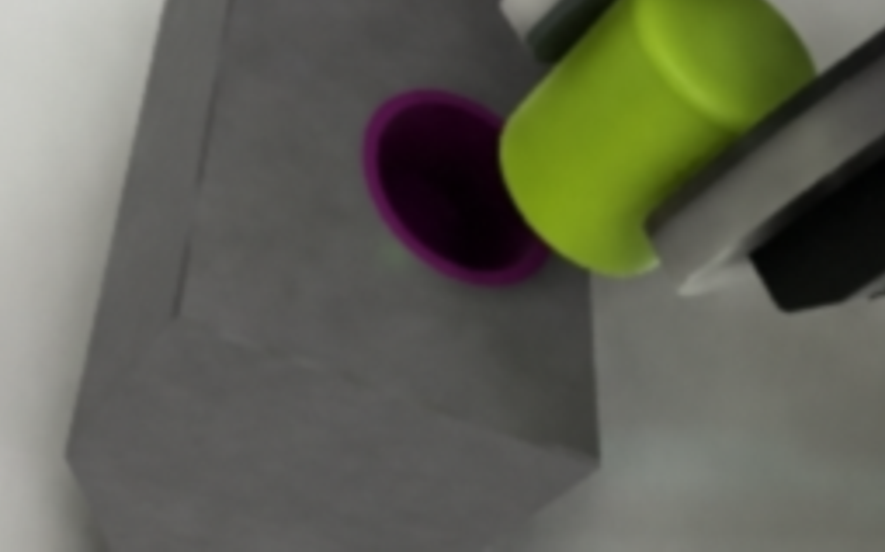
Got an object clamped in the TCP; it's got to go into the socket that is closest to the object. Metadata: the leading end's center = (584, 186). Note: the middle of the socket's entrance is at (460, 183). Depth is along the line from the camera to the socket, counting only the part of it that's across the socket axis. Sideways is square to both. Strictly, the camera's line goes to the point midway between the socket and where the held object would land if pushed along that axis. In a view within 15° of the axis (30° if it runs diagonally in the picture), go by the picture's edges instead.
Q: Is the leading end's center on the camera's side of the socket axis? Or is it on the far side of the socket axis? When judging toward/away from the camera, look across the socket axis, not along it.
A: Camera's side
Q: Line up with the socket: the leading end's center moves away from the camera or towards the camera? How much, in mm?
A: 7.7 mm away
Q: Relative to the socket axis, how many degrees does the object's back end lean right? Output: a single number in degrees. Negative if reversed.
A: 0
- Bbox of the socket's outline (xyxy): [376, 102, 543, 271]
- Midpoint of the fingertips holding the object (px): (628, 145)
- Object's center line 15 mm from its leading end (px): (673, 103)
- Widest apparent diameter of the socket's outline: 195 px
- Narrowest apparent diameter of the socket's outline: 136 px
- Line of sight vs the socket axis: 45 degrees
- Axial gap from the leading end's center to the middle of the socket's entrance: 19.9 mm
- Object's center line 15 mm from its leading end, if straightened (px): (672, 103)
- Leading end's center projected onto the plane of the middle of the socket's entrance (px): (485, 280)
